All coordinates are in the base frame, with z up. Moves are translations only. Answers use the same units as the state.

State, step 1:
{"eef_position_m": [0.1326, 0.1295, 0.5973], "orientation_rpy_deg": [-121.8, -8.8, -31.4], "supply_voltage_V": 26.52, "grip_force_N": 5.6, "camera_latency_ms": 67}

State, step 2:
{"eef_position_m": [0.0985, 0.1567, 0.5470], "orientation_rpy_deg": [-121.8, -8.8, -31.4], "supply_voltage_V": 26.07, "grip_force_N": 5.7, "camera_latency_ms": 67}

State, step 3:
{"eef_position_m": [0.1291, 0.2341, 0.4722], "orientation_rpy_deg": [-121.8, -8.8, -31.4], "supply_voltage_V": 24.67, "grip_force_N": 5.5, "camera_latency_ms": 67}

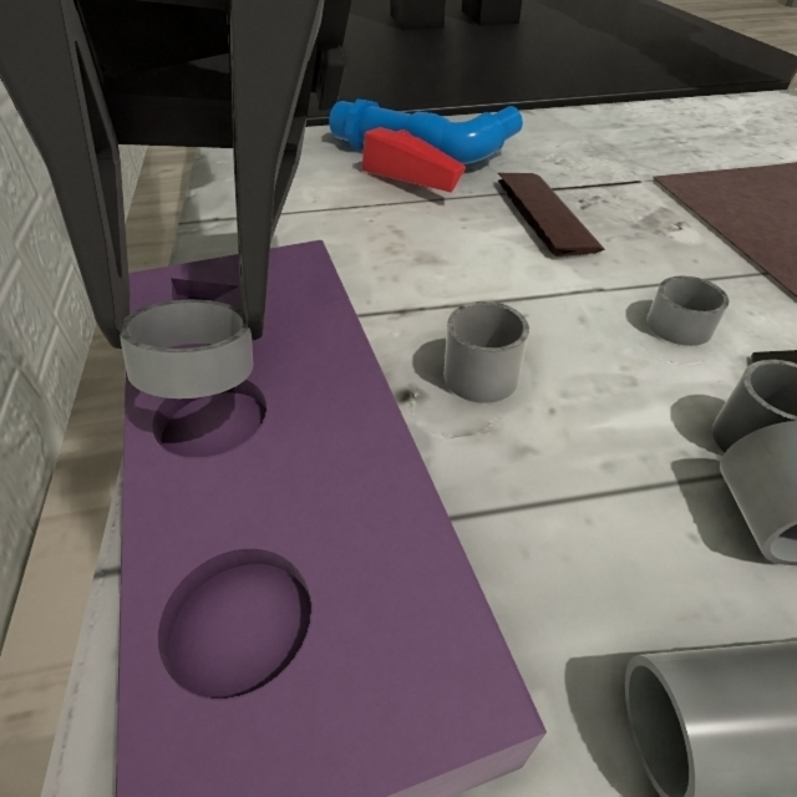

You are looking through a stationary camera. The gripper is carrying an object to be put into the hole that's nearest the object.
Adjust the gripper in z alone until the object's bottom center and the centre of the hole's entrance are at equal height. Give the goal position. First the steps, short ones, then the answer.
Now at [0.1291, 0.2341, 0.4722]
Move by [0.0000, 0.0000, -0.0161]
x: 0.1291 + 0.0000 = 0.1291
y: 0.2341 + 0.0000 = 0.2341
z: 0.4722 - 0.0161 = 0.4561
So: [0.1291, 0.2341, 0.4561]
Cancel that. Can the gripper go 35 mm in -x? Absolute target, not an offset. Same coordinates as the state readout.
[0.0941, 0.2341, 0.4722]
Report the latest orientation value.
[-121.8, -8.8, -31.4]
